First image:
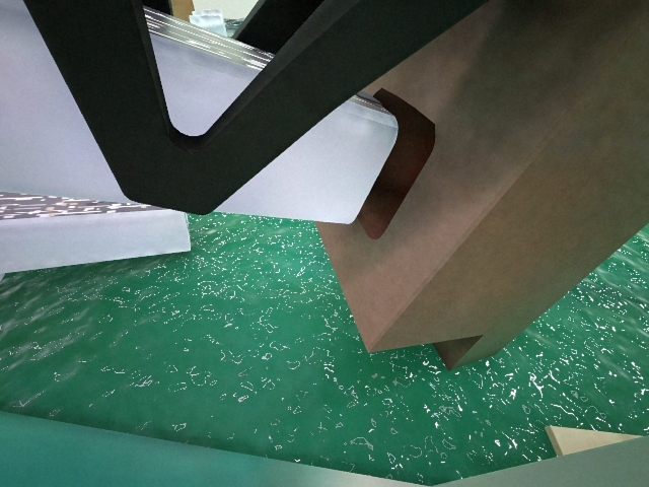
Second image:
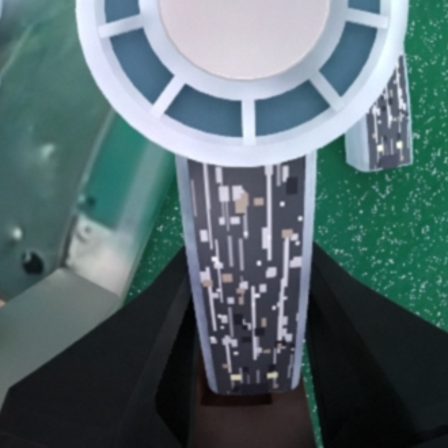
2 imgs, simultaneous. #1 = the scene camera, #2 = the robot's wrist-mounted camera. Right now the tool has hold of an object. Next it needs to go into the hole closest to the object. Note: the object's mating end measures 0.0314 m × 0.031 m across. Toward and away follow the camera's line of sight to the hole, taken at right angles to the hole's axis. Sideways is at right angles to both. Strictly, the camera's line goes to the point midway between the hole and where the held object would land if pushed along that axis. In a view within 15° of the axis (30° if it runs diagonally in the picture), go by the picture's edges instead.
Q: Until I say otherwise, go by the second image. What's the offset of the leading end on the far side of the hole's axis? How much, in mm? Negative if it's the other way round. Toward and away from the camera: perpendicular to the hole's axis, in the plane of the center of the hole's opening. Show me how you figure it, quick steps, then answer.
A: The second image: leading end at (252, 361), hole at (234, 371)
The first image: leading end at (350, 154), hole at (375, 163)
Let g be the gap along the axis, d the offset away from the second image's camera, and s the offset to the right in the second image
s ≈ 6.7 mm
In the second image it looks 3.9 mm out along the axis: 0.6 g + 0.8 d - 0.03 s = 3.9
In the first image it looks -1.0 mm across the axis (down is positive): 0.92 d - 0.39 s = -1.0
Solving: g = 4.5 mm, d = 1.8 mm
Answer: 1.8

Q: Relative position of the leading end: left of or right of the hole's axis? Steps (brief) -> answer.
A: Leading end at (252, 361), hole at (234, 371)
Gap along the axis ≈ 4.5 mm
Pushed straight in, it lands at (252, 368)
Its miss has a component of 18.0 px right
Scale that way ≈ 2.71 px/mm
Offset = 18.0 / 2.71 = 6.6 mm
Answer: right

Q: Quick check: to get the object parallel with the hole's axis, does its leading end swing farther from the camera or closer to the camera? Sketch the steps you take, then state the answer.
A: If it were straight, the object would be seen about 38° from end-on
It's seen about 37° from end-on
Its tail end leans 38 - 37 = 1° closer to the camera, so its leading end points farther from the camera
Answer: closer

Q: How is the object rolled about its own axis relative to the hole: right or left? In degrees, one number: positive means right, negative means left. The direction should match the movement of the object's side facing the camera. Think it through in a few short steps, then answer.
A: Across its leading end, its midline runs from (209, 362) to (295, 357)
Matched to the hole, that would run from (209, 362) to (295, 357)
So it's rolled about 0°
Answer: 0

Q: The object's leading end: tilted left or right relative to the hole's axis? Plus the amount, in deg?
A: 1° right
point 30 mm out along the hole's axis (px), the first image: (266, 141)
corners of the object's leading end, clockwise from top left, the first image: (352, 80), (407, 122), (349, 231), (317, 174)
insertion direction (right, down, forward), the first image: [0.91, 0.04, 0.42]
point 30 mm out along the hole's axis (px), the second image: (232, 318)
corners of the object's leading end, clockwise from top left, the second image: (211, 332), (289, 329), (301, 391), (208, 396)
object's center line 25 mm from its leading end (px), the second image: (250, 317)
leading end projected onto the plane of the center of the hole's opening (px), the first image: (364, 157)

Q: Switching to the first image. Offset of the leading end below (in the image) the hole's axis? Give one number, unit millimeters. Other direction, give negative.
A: -0.9

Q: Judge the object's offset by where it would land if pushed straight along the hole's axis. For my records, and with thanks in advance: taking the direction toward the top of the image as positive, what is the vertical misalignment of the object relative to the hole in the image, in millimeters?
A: +0.9 mm
